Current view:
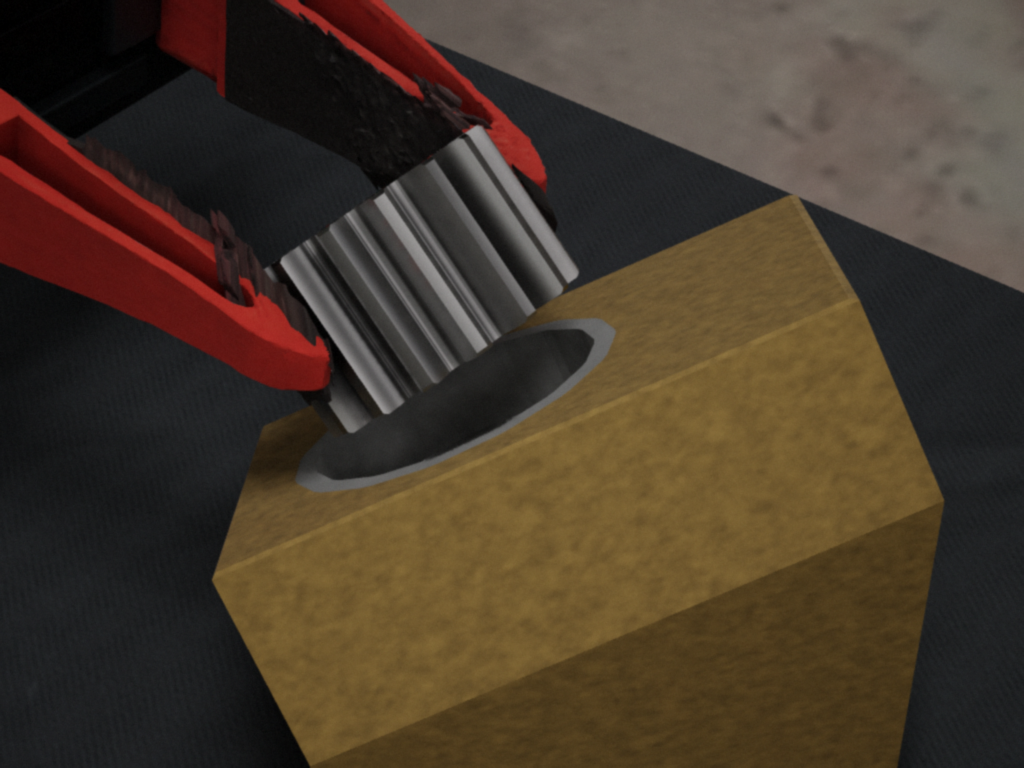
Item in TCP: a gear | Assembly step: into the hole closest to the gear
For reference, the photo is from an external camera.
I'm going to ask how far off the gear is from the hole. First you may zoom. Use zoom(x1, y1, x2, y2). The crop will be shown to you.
zoom(180, 60, 710, 590)
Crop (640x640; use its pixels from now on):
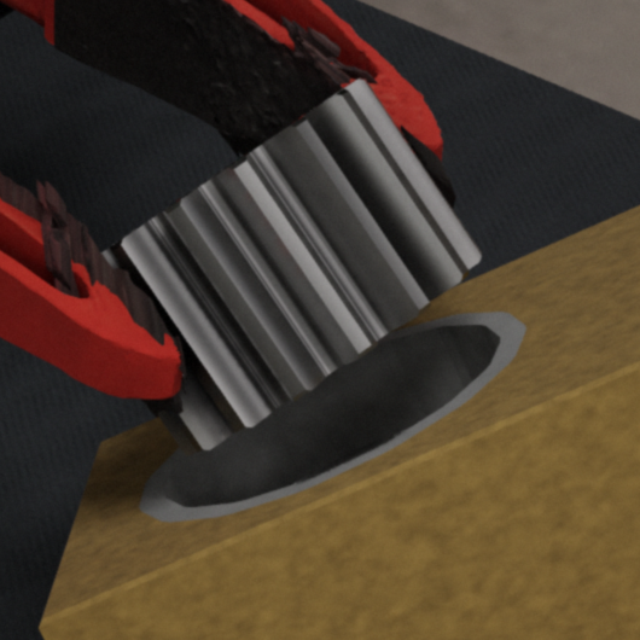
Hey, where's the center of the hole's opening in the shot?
[331, 412]
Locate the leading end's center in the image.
[335, 356]
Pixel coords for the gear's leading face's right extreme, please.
[483, 255]
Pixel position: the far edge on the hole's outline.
[312, 371]
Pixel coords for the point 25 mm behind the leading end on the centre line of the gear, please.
[216, 180]
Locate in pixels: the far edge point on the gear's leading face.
[331, 341]
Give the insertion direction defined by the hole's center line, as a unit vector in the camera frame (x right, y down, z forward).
[0.41, 0.87, 0.26]
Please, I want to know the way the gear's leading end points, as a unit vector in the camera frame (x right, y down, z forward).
[0.56, 0.82, 0.11]
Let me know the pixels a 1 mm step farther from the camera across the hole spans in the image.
2.2
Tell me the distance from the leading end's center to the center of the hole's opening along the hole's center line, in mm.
6.6 mm
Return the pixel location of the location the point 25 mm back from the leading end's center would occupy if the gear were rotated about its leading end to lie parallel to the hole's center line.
[244, 167]
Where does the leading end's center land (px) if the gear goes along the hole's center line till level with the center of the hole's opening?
[358, 404]
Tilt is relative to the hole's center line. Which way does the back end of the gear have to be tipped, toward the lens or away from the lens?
Toward the lens
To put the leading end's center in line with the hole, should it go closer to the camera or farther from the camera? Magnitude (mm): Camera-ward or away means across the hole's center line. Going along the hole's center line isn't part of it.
farther, 1.9 mm
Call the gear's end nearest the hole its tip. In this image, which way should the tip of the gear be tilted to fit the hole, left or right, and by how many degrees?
Left, 8 degrees
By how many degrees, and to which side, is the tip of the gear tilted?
8° to the right
